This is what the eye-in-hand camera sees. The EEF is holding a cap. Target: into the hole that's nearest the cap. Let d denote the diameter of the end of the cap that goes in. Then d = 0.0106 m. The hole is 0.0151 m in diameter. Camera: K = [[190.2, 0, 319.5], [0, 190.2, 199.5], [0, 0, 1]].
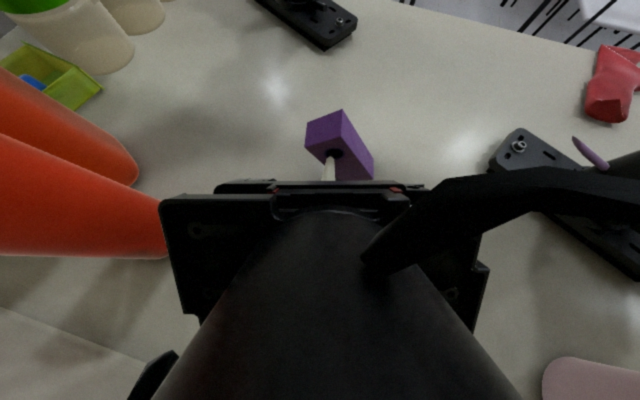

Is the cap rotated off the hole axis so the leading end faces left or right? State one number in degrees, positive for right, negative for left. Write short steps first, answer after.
Leading end at [330, 157]
20 mm back along its center line: [328, 179]
If it were straight, that would be at [329, 178]
The difference has a component of 0.6 px left
At about 1.22 px/mm, that's 0.6 / 1.22 = 0.5 mm
Its tail end leans asin(0.5 / 20) = 1° that way, so its leading end points right
Final answer: 1
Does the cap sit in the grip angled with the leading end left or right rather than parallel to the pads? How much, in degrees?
right, 6°
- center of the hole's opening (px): [334, 153]
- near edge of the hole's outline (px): [334, 148]
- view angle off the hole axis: 58°
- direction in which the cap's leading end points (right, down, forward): [0.10, -0.98, 0.19]
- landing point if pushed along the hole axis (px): [330, 153]
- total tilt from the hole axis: 8°
